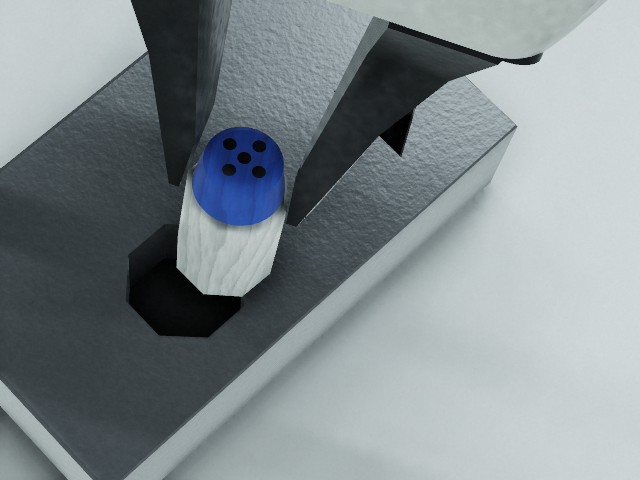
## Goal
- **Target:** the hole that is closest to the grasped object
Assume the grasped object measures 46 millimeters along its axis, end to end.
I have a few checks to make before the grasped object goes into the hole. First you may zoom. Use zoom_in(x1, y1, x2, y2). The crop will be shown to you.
zoom_in(60, 130, 350, 420)
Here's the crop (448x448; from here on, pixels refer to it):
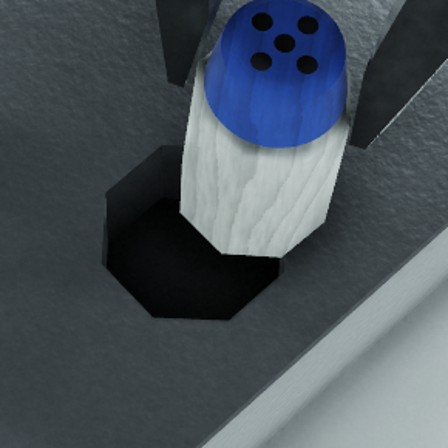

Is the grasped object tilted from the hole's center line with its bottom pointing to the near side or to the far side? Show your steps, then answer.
If it were straight, the grasped object would be seen about 20° from end-on
It's seen about 28° from end-on
Its top leans 28 - 20 = 8° to the far side, so its bottom points to the near side
Answer: near side

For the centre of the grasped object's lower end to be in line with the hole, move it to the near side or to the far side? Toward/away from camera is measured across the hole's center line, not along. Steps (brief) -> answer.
Bottom at x=252, y=195, hole at x=194, y=231
Gap along the axis ≈ 1.6 mm
Pushed straight in, it lands at x=251, y=198
Its miss has a component of 37.8 px to the far side
Scale that way ≈ 6.16 px/mm
Offset = 37.8 / 6.16 = 6.1 mm
Answer: near side
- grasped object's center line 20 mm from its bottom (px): x=265, y=132
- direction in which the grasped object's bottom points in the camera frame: [-0.15, 0.47, 0.87]
